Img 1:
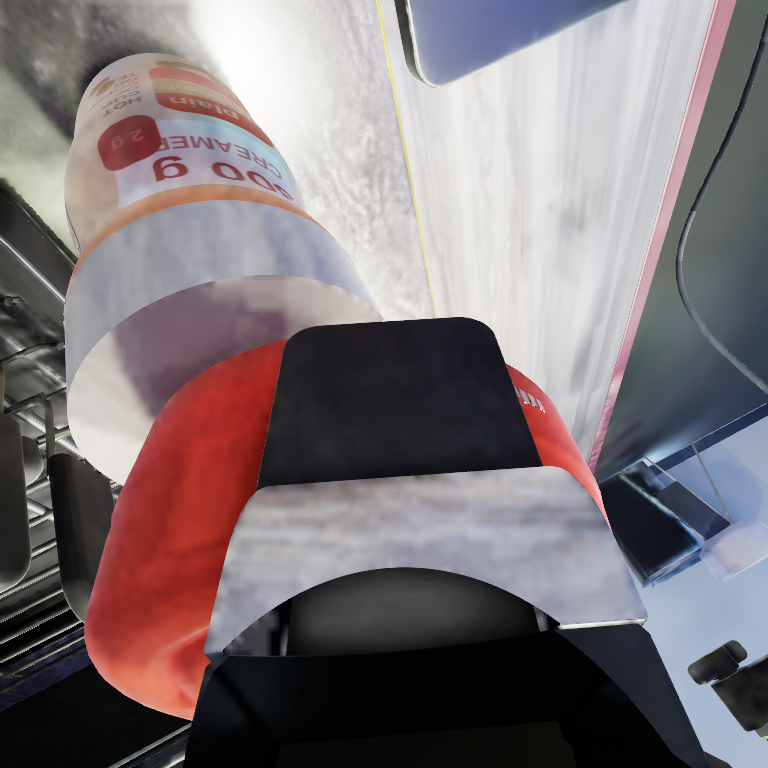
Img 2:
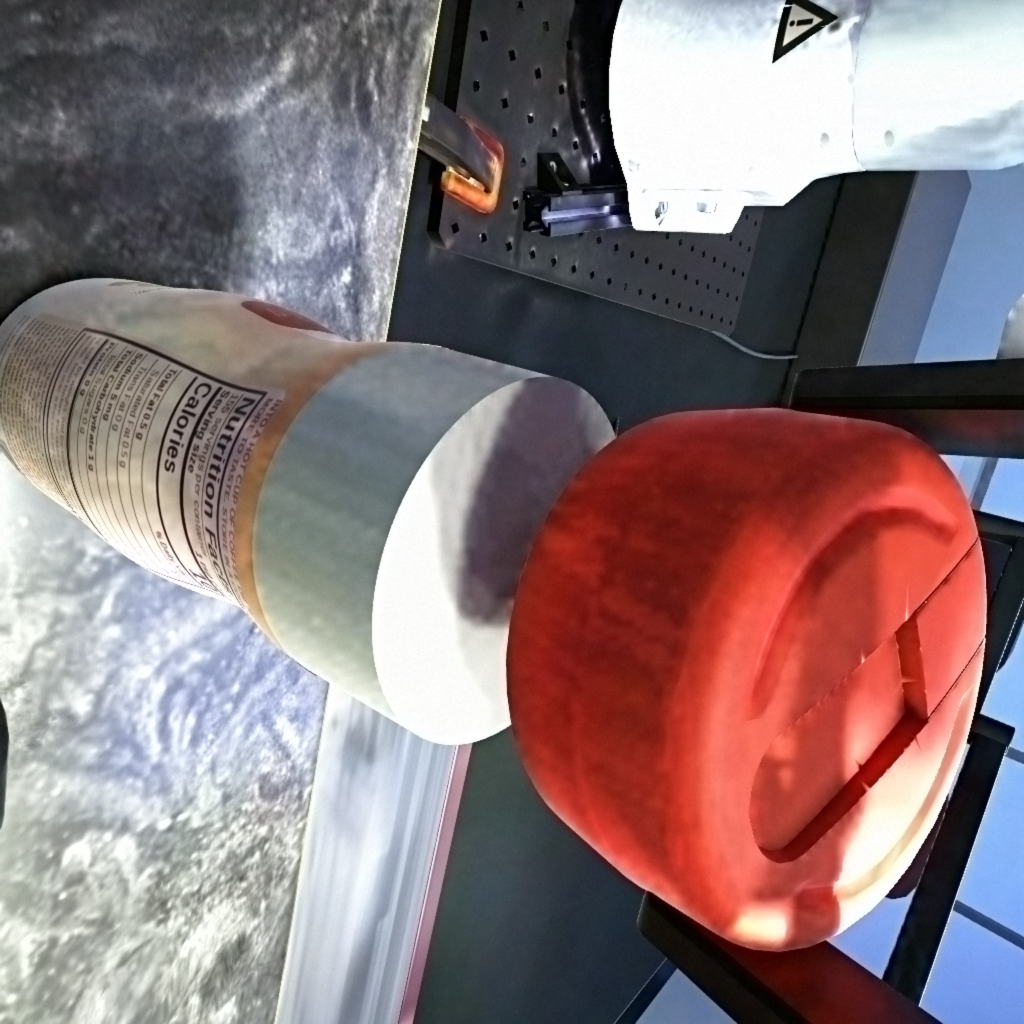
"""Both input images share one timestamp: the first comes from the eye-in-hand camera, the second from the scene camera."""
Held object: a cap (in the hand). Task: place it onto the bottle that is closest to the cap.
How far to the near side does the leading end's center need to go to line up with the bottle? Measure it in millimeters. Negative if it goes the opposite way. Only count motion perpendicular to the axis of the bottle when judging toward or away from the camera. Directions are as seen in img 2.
+14
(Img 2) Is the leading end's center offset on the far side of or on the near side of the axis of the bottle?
Far side
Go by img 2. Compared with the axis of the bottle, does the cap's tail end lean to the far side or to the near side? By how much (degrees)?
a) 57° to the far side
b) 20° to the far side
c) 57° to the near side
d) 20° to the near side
d
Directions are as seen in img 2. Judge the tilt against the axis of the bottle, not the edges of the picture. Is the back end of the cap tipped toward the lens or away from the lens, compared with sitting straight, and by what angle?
Toward the lens, 20°
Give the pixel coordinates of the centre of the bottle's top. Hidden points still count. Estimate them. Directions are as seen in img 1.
[258, 409]
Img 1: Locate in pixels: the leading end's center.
[363, 485]
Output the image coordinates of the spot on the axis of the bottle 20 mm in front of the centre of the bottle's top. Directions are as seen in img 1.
[281, 485]
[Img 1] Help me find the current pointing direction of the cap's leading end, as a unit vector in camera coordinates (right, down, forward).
[-0.06, -0.67, 0.74]
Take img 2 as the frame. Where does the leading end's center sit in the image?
[685, 632]
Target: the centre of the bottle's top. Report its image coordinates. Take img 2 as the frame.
[525, 567]
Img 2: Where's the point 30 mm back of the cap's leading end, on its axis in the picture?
[859, 696]
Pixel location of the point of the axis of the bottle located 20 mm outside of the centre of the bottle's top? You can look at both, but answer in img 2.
[623, 610]
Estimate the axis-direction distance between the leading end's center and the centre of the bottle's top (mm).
26 mm
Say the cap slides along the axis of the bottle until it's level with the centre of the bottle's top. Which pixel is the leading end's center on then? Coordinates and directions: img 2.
[564, 579]
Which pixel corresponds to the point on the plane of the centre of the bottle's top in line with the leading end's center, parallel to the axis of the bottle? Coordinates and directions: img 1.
[322, 392]
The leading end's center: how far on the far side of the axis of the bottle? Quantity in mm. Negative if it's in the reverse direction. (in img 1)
+2
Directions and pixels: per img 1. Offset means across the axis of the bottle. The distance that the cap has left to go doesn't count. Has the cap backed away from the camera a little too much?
Yes
